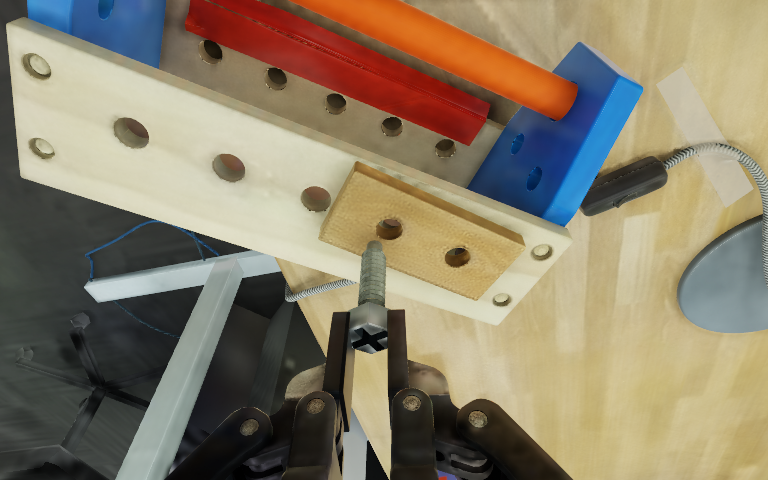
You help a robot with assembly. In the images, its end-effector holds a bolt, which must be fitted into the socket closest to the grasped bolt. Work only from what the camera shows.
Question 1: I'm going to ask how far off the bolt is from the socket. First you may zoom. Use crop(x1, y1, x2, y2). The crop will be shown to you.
crop(310, 200, 450, 340)
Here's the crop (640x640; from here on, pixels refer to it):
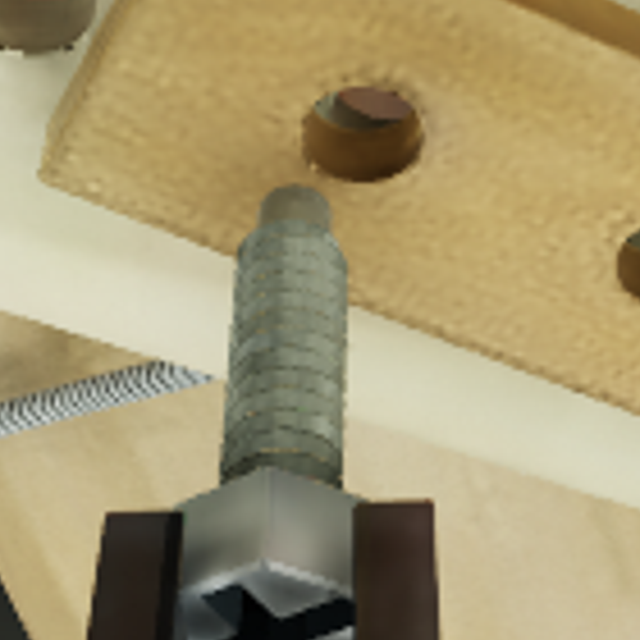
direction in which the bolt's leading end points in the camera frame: [0.02, -0.67, 0.74]
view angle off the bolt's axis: 43 degrees
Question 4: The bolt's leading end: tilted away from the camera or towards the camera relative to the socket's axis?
towards
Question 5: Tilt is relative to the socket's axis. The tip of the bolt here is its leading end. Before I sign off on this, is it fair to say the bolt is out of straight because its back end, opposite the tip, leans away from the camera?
Yes
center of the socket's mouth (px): (363, 138)
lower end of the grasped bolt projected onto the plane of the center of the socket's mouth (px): (296, 181)
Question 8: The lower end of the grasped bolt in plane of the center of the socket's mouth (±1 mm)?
no
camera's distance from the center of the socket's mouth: 20.5 cm
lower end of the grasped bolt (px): (295, 209)
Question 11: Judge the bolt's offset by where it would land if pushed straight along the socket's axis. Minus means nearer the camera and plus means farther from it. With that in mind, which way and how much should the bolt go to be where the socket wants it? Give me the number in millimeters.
-5.7 mm
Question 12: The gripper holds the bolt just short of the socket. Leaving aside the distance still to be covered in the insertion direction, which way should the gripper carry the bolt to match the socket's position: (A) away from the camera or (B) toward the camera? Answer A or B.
B
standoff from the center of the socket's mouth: 4.5 mm
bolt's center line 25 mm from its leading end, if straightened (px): (287, 386)
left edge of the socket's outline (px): (301, 136)
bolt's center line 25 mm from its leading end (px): (285, 396)
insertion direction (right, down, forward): [0.01, -0.63, 0.78]
